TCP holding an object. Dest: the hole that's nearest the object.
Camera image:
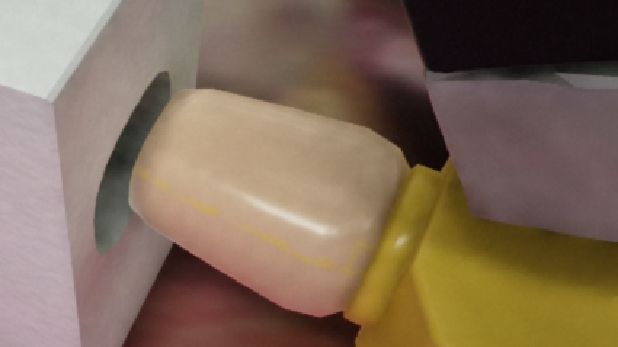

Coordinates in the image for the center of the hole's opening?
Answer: (134, 163)
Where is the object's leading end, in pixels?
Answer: (151, 146)
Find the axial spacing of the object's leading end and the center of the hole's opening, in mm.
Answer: 0.8
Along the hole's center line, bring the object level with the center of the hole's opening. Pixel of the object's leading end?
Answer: (146, 144)
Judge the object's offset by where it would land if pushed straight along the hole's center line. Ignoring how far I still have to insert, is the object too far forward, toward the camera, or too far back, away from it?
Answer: It's too far back.
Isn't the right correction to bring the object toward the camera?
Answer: Yes
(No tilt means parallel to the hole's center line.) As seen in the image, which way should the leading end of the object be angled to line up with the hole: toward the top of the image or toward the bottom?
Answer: bottom
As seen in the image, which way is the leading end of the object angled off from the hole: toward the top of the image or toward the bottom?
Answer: top
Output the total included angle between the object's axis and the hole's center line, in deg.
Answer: 4.2
